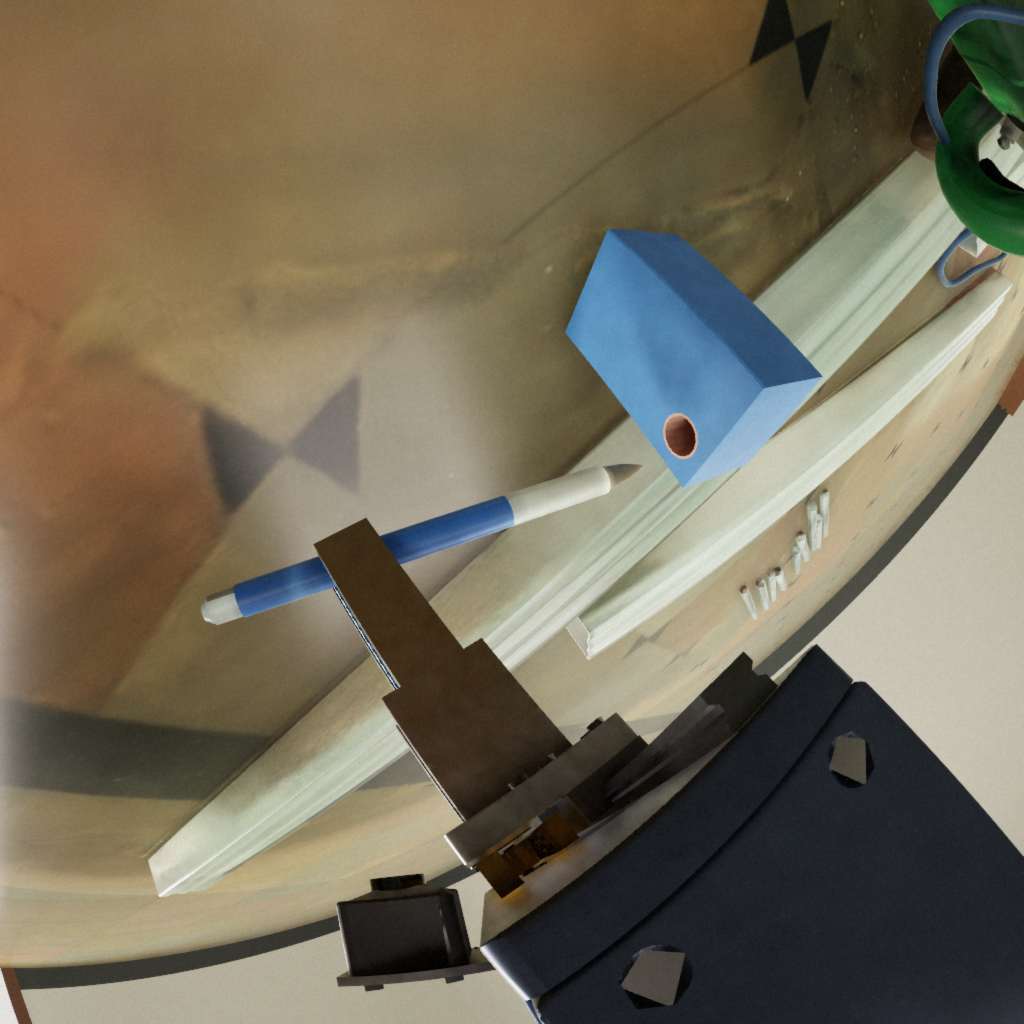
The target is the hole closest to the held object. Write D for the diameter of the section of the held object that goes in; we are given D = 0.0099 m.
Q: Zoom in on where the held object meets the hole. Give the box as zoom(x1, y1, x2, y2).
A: zoom(560, 360, 740, 540)
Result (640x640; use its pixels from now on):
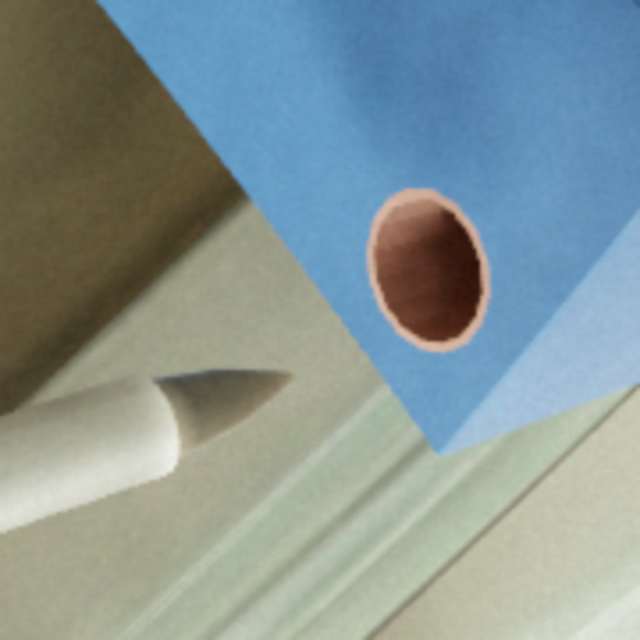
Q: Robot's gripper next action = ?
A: Swing the held object's back end 8° toward the camera, pivoting on its leading end. Move the held object 6.5 mm up in the image and 3.2 mm toward the camera. Then push it straight in.
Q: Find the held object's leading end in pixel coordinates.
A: [291, 377]
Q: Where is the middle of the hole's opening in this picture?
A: [426, 270]
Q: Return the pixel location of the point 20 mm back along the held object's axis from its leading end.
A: [122, 433]
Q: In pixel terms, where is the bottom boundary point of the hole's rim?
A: [447, 342]
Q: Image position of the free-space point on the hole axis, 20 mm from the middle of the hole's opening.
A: [290, 308]
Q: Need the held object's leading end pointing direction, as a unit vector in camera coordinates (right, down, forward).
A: [0.90, -0.30, 0.32]
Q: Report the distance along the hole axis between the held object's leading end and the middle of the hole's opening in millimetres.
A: 19.6 mm
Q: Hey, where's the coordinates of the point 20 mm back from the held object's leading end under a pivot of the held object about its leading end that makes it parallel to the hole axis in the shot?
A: [135, 424]
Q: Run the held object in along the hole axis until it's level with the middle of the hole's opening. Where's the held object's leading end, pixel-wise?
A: [423, 336]
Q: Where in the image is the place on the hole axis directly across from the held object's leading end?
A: [292, 307]
